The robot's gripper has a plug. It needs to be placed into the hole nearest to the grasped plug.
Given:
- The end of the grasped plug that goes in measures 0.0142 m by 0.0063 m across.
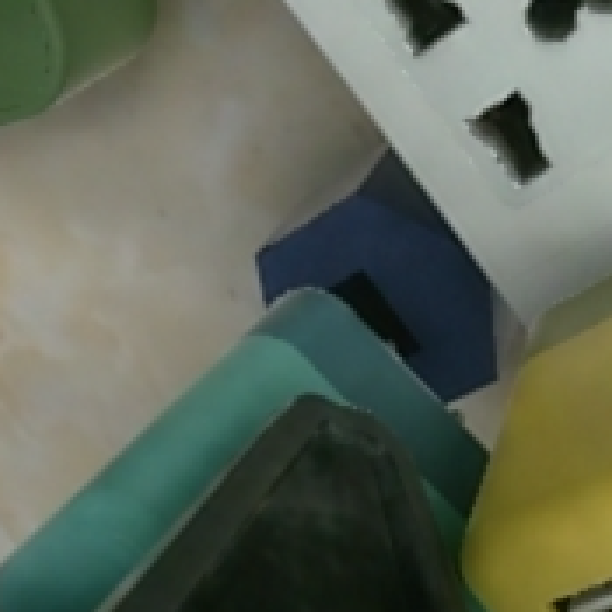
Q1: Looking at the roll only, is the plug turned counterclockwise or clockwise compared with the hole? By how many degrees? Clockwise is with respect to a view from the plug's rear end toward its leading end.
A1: Counterclockwise, 12 deg
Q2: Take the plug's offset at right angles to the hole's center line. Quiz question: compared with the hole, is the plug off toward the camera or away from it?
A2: Toward it
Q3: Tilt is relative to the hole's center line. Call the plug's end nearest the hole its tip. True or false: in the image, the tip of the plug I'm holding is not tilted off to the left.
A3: True
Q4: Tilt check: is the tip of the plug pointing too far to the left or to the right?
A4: right
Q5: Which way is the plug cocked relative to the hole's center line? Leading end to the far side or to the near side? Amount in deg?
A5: Far side, 1 deg
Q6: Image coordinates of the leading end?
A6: (417, 384)
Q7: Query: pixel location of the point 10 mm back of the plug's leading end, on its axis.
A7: (391, 423)
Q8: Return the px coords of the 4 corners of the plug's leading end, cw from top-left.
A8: (367, 356), (393, 334), (468, 411), (441, 432)
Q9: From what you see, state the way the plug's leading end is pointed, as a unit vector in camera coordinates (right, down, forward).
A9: [0.49, -0.33, 0.81]
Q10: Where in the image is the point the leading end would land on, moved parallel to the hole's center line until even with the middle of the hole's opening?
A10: (442, 331)
